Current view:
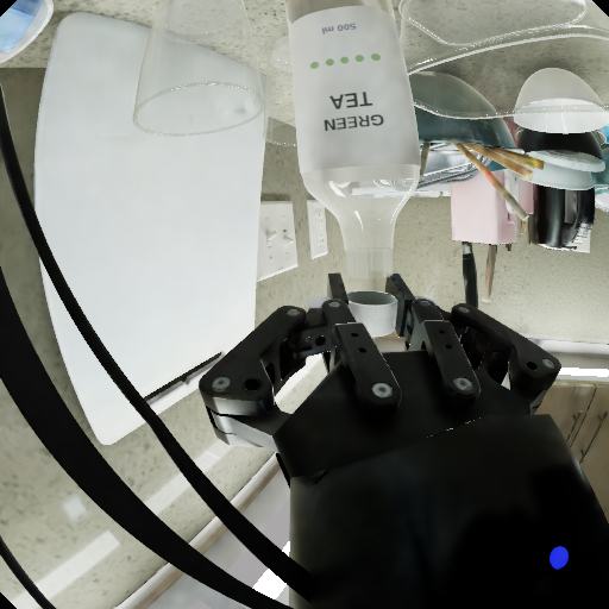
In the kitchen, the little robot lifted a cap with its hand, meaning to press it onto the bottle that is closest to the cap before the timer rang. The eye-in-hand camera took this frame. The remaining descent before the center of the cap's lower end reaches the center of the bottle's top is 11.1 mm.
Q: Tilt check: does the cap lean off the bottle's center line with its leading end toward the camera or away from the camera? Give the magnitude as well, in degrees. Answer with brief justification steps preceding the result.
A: Leading end at [369, 297]
10 mm back along its center line: [368, 315]
If it were straight, that would be at [370, 315]
The difference has a component of 0.0 px away from the camera
At about 0.62 px/mm, that's 0.0 / 0.62 = 0.0 mm
Its back end leans asin(0.0 / 10) = 0° that way
=> 0°
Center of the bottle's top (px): [369, 274]
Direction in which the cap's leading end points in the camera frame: [-0.01, -0.95, -0.31]
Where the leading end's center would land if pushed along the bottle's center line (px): [369, 277]
